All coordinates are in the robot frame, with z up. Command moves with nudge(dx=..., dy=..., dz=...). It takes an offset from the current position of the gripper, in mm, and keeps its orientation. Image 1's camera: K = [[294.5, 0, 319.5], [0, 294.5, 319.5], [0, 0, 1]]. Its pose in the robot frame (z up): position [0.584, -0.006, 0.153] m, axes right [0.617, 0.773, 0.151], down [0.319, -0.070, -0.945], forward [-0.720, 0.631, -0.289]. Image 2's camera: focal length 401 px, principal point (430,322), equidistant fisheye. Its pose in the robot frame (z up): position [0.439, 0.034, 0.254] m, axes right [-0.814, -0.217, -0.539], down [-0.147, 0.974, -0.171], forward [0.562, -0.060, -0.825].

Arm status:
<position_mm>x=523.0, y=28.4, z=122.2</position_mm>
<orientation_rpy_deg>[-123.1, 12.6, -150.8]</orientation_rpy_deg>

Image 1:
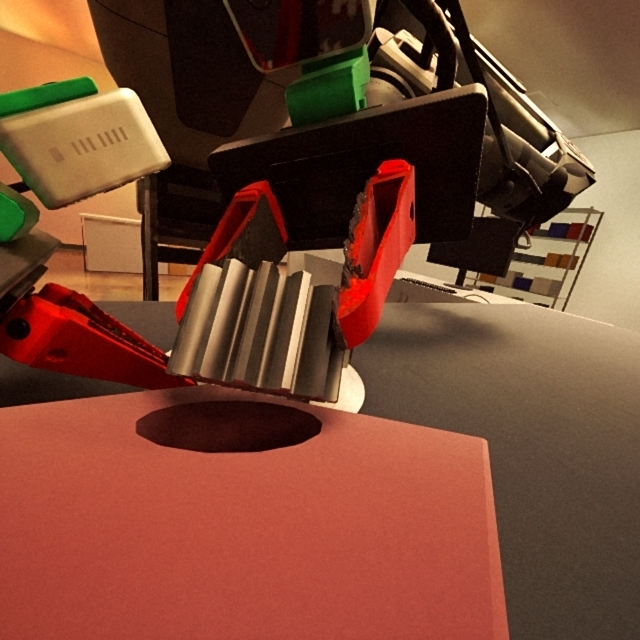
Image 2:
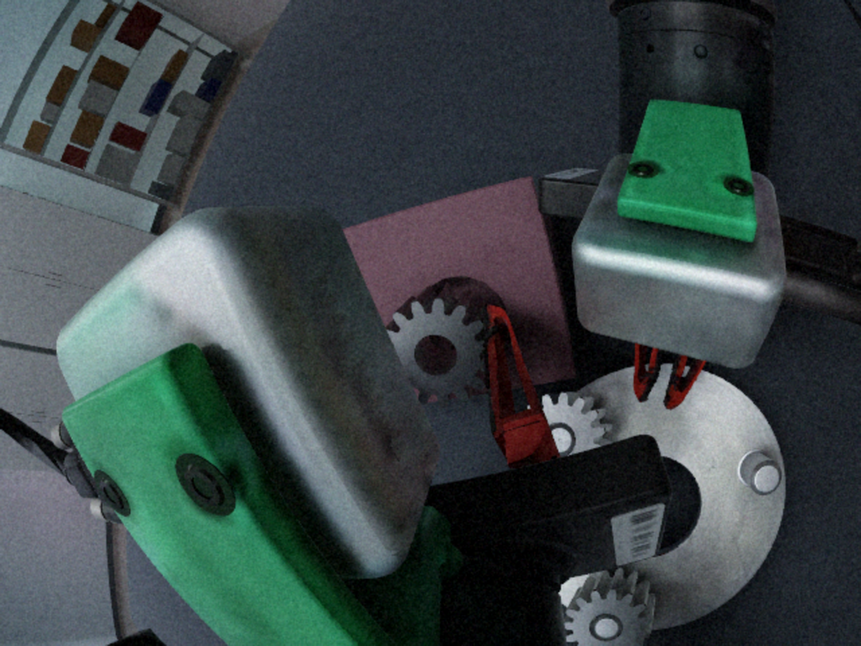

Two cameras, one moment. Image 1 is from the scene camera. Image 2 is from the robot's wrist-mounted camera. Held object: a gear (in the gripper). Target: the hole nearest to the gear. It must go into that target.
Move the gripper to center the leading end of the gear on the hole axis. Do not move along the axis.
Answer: nudge(dx=-3.3, dy=-2.9, dz=-0.6)

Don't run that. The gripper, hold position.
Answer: nudge(dx=0.0, dy=0.0, dz=0.0)
